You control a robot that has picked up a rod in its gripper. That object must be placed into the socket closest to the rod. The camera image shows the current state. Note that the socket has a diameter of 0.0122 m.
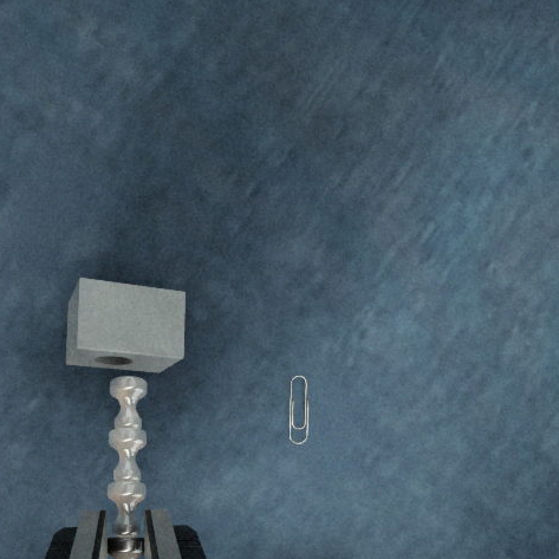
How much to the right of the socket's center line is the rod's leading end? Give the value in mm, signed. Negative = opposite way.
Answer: 4.8

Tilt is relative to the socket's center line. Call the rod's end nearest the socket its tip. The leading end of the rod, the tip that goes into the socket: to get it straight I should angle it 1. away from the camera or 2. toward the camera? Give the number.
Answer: 2

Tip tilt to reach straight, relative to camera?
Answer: 7.8° toward the camera.

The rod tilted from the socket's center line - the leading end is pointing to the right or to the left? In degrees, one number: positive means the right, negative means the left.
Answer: -1.1

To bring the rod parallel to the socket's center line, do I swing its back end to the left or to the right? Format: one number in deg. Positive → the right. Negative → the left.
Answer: -1.1

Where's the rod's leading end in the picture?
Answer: (128, 381)

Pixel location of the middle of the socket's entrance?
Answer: (113, 360)

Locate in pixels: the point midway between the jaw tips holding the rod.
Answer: (125, 551)

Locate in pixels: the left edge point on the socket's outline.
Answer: (94, 359)

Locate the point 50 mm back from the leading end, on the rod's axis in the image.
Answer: (126, 544)

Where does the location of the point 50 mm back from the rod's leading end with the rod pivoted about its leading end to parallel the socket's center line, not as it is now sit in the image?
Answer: (122, 543)

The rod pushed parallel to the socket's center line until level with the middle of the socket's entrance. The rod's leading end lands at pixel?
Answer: (129, 360)

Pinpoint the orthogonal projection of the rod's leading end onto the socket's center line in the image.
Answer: (113, 380)
